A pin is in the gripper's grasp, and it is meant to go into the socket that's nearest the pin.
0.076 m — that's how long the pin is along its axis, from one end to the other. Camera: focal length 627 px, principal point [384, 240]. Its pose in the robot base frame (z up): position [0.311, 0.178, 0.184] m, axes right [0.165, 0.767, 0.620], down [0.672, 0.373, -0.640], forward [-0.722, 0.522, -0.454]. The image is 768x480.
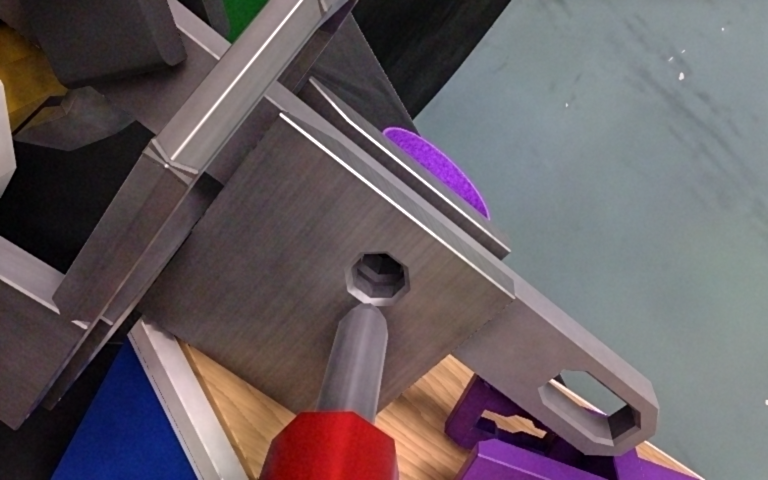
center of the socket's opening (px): [377, 279]
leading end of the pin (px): [367, 312]
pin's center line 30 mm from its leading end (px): [340, 437]
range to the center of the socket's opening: 10.9 cm
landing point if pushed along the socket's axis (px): [368, 308]
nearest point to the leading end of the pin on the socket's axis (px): [376, 283]

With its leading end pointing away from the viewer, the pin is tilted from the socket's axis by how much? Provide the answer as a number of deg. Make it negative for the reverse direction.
2.2

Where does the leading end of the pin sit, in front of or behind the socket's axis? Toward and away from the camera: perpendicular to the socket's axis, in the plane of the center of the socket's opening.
behind

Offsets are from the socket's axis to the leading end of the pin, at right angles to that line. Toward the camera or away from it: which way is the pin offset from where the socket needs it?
Away

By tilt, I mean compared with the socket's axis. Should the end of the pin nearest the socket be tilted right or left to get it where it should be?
right

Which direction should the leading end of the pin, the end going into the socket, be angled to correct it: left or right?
right

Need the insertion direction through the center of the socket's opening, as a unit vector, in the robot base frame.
[-0.93, 0.37, 0.01]

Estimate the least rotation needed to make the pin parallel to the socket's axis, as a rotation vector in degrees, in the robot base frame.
[1, 3, -1]

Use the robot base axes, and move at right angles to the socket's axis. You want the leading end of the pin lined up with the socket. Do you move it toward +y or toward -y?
-y

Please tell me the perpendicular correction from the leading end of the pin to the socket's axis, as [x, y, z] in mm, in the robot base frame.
[-0.9, -2.4, 6.0]
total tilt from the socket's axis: 2.8°
